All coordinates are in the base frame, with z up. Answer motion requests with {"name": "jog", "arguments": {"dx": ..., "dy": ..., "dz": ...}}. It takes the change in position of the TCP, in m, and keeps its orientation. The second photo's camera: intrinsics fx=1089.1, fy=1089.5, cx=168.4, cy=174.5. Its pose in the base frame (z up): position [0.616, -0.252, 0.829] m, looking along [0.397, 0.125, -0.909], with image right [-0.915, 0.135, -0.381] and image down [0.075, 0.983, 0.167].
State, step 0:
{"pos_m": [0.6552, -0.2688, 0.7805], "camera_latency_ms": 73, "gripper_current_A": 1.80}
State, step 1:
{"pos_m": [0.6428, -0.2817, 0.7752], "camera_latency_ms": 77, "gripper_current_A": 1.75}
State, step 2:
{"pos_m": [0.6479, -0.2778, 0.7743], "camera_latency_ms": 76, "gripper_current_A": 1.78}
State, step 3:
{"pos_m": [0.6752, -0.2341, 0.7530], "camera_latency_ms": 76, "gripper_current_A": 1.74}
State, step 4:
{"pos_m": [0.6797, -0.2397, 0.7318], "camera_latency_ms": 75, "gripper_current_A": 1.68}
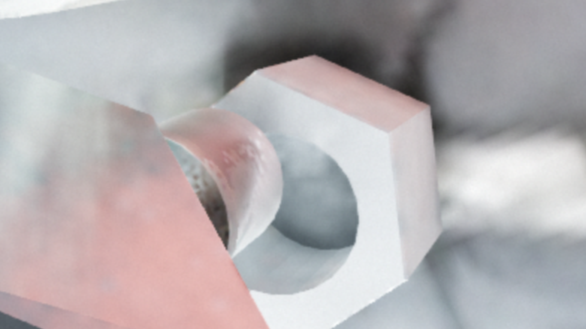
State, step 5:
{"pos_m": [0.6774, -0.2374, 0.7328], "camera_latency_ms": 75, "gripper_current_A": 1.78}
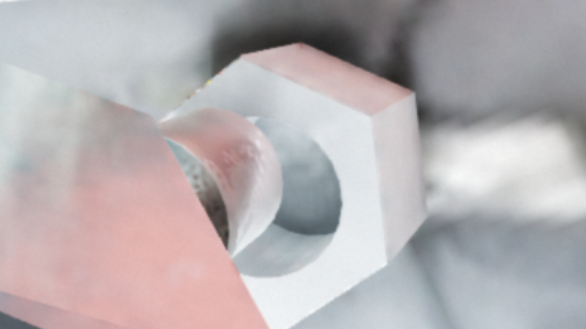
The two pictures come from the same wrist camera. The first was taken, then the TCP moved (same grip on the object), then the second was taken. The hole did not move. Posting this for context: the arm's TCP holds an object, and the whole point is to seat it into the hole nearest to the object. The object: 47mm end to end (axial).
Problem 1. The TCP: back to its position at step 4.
{"name": "jog", "arguments": {"dx": 0.0023, "dy": -0.0023, "dz": -0.0010}}
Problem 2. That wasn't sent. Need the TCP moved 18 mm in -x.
{"name": "jog", "arguments": {"dx": -0.0180, "dy": 0.0000, "dz": 0.0000}}
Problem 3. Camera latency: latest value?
75 ms
